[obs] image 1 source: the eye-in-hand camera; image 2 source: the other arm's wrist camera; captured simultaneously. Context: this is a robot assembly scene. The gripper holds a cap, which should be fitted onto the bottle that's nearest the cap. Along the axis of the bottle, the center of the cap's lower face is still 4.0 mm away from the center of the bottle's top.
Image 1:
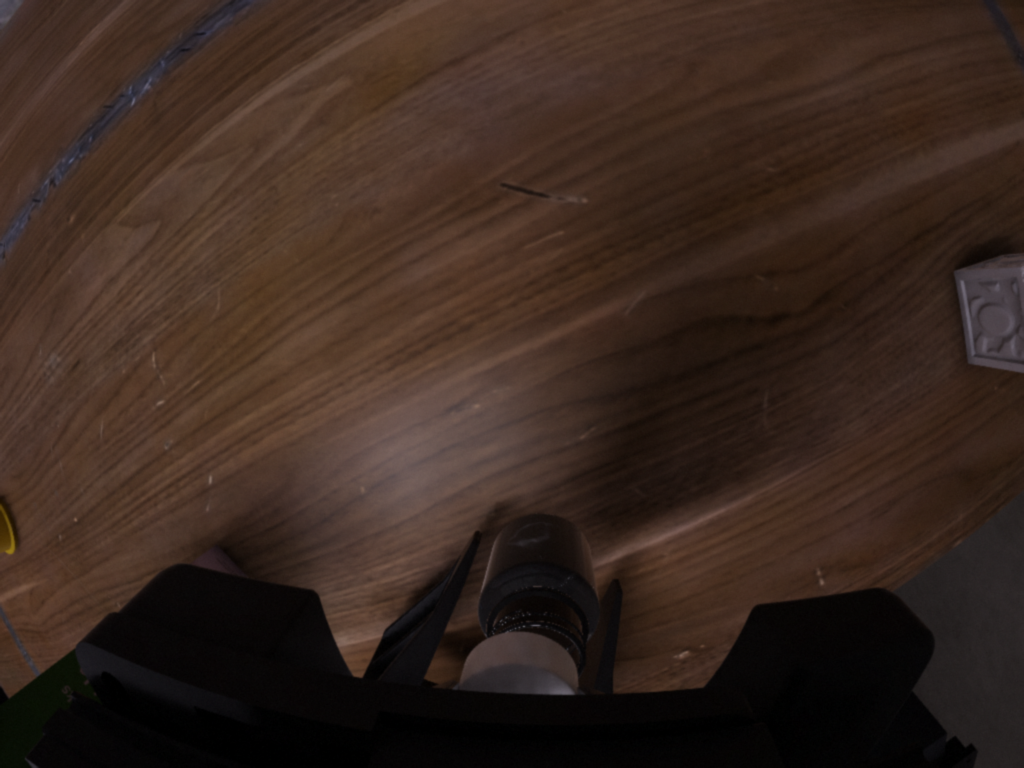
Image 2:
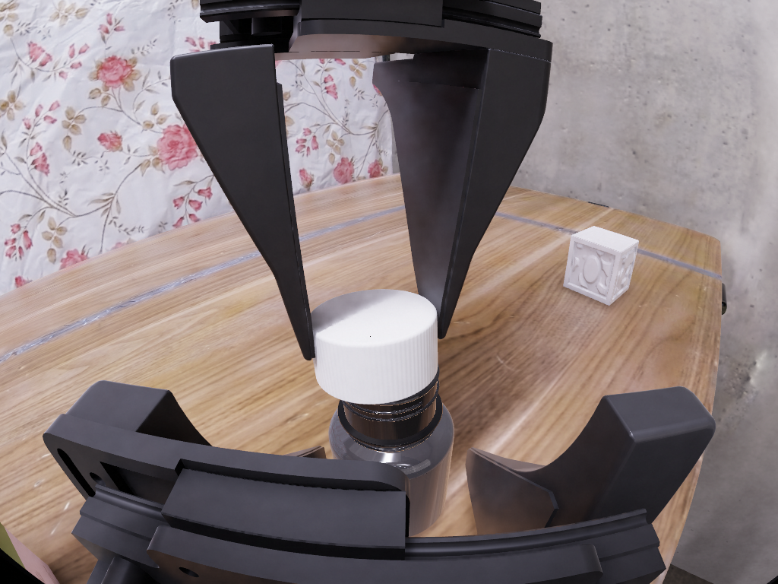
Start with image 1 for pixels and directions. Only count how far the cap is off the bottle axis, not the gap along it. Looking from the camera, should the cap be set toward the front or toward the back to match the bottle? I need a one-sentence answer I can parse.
It should be set toward the front.

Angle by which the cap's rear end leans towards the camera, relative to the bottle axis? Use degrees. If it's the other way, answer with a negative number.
+5.9

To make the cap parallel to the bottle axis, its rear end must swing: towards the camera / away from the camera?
away
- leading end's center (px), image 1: (520, 677)
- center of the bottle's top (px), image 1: (535, 662)
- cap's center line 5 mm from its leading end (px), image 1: (519, 686)
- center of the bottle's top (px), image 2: (388, 366)
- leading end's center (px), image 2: (376, 366)
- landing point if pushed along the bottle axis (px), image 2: (377, 377)
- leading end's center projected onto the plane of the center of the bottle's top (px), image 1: (520, 670)

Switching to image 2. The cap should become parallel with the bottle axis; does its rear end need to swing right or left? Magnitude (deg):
right, 1.3°
